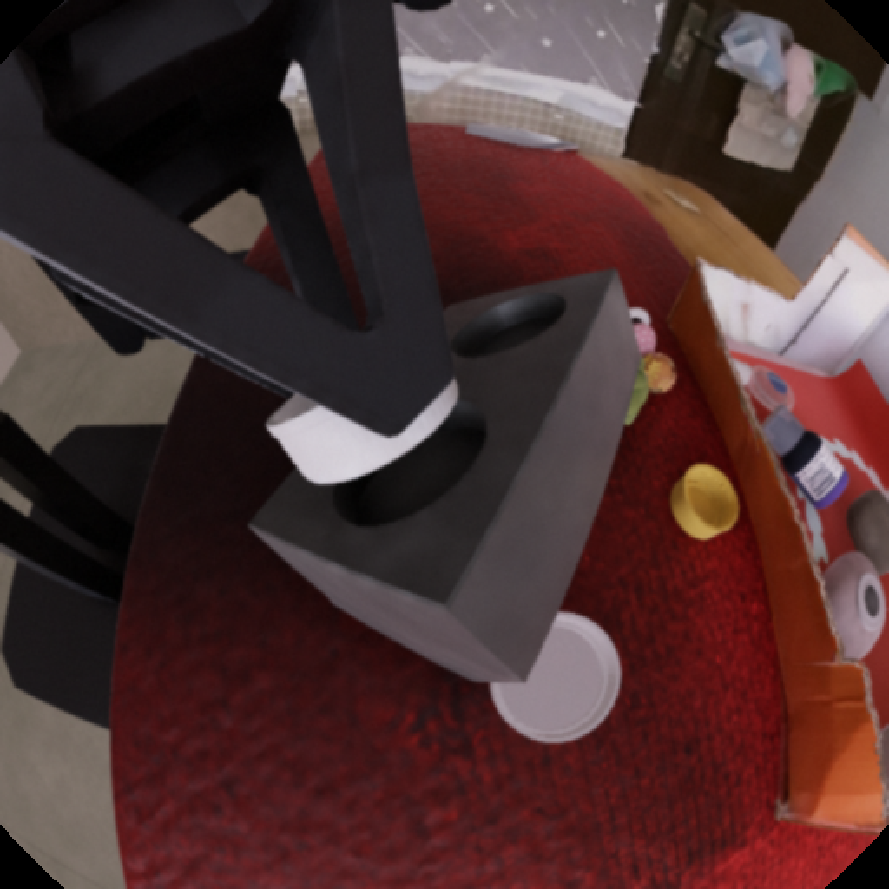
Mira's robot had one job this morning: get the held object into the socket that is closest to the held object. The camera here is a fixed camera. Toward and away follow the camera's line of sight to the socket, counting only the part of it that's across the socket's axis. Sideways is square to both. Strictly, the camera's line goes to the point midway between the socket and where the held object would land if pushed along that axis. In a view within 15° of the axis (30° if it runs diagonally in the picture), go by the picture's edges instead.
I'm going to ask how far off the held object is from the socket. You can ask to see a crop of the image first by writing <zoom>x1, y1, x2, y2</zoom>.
<zoom>220, 330, 510, 620</zoom>
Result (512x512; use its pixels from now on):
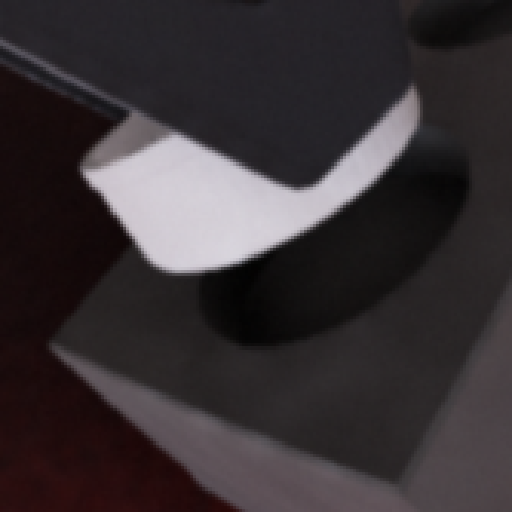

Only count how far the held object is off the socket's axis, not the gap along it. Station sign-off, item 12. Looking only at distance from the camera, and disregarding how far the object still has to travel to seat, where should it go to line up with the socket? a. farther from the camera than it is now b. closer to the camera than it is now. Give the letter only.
b

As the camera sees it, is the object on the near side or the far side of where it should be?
the far side

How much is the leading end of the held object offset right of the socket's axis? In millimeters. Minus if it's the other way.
-1.1

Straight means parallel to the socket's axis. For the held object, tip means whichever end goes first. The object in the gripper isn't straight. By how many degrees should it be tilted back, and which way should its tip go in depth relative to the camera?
8°, tip away from the camera

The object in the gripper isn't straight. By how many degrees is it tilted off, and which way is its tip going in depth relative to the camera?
8°, tip toward the camera

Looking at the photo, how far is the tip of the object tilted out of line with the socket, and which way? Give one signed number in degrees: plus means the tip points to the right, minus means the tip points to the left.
-4°

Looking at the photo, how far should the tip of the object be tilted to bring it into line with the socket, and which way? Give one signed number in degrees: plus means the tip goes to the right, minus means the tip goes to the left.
4°
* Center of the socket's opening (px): [325, 222]
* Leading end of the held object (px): [285, 182]
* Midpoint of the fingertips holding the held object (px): [282, 125]
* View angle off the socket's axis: 60°
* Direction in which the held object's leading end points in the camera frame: [0.43, 0.81, 0.39]
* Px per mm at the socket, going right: 9.0
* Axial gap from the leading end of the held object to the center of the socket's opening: 6.2 mm
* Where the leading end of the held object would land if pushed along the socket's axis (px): [314, 223]
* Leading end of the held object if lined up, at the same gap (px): [296, 181]
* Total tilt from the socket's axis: 9°
